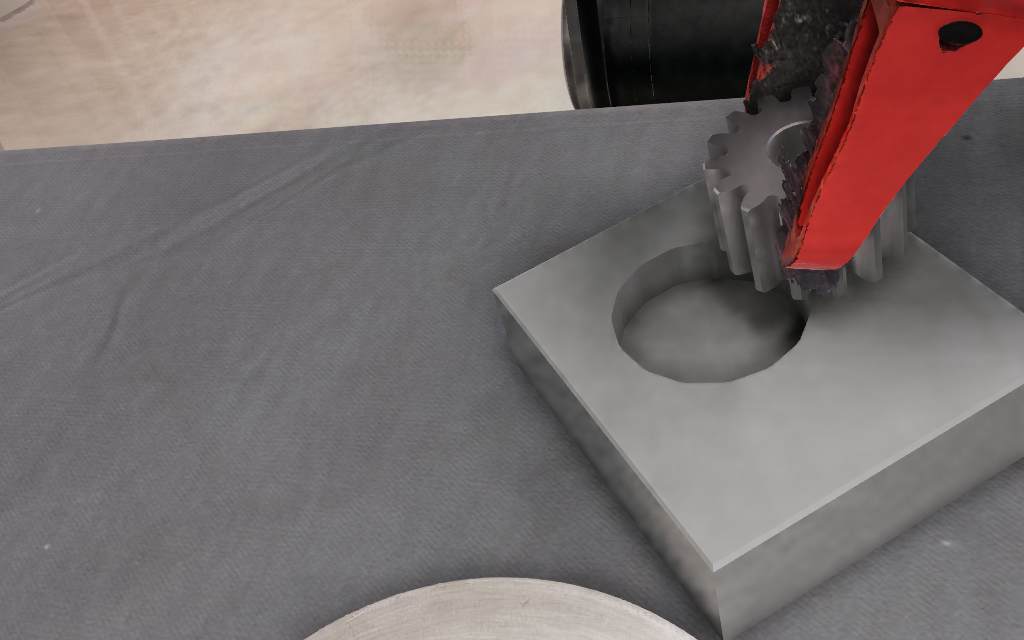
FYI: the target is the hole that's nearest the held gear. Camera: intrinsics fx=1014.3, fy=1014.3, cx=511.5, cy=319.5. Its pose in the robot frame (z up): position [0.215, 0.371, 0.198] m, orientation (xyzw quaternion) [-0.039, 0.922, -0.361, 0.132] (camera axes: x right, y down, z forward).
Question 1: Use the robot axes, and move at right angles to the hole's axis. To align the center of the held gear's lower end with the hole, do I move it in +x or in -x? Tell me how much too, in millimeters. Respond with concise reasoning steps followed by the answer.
Move right ≈ -24.3 mm, along [-1.00, -0.05, 0.00]
Move away from the camera ≈ -17.2 mm, along [0.05, -1.00, 0.00]
x: -24.3 × -1.0 + -17.2 × 0.05 = 23.4 mm
Answer: 23.4 mm +x
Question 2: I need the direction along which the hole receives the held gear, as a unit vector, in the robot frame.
[0.00, 0.00, -1.00]
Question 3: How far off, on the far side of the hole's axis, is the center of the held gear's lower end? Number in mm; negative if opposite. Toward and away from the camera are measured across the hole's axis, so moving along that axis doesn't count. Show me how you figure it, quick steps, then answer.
Bottom at (814, 230), hole at (708, 308)
Gap along the axis ≈ 5.4 mm
Pushed straight in, it lands at (814, 247)
Its miss has a component of 53.4 px away from the camera
Scale that way ≈ 3.11 px/mm
Offset = 53.4 / 3.11 = 17.2 mm
Answer: +17.2
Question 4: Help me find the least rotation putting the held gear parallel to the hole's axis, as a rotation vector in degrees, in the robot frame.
[2, -4, 0]
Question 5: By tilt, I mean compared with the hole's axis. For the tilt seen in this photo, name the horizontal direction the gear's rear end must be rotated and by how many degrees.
Right, 5°
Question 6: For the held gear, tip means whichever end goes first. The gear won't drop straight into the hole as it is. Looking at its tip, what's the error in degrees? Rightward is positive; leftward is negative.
+5°
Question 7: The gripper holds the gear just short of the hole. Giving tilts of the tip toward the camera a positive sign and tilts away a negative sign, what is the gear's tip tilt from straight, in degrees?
-2°
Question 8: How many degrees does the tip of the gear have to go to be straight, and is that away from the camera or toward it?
2°, toward the camera
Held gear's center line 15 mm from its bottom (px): (808, 181)
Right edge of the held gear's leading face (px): (914, 217)
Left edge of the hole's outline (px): (611, 313)
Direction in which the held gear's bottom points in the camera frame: [0.30, 0.64, 0.71]
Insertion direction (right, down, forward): [0.22, 0.68, 0.70]
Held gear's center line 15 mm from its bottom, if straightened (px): (814, 179)
